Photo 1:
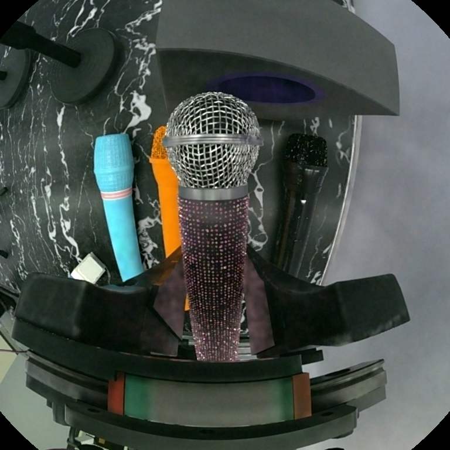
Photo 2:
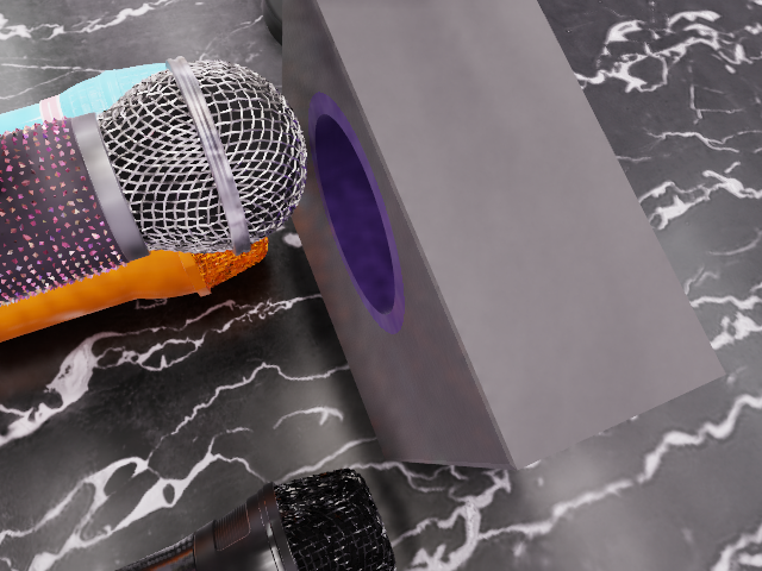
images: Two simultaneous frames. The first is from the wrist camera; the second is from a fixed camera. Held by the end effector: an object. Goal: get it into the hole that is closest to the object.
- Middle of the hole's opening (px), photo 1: [265, 92]
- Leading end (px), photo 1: [212, 93]
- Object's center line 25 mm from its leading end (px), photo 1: [212, 139]
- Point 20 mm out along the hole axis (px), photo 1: [264, 126]
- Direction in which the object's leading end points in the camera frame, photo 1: [0.01, -0.93, -0.37]
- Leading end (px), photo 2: [300, 133]
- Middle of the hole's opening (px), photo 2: [351, 217]
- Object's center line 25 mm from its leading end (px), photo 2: [211, 159]
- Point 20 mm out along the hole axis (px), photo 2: [279, 241]
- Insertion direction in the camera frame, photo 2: [0.91, -0.33, 0.24]
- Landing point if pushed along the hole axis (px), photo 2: [313, 129]
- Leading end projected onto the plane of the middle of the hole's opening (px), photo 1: [213, 87]
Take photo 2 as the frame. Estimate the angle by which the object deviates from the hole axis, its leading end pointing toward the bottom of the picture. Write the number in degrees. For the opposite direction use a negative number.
-0.7
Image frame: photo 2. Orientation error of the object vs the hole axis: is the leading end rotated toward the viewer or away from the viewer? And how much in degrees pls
1.4 degrees away
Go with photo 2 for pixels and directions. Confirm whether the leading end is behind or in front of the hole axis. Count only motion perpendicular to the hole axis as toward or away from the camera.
Behind
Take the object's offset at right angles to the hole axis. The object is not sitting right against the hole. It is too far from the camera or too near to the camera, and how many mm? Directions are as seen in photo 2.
Too far from the camera, by 12.9 mm.
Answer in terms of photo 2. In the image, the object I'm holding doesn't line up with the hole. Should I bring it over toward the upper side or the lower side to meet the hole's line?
lower
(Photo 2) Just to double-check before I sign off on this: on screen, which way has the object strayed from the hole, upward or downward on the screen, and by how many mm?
Upward, 25.3 mm
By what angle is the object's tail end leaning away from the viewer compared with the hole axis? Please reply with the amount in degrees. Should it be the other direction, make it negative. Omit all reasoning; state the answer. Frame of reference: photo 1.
-0.6
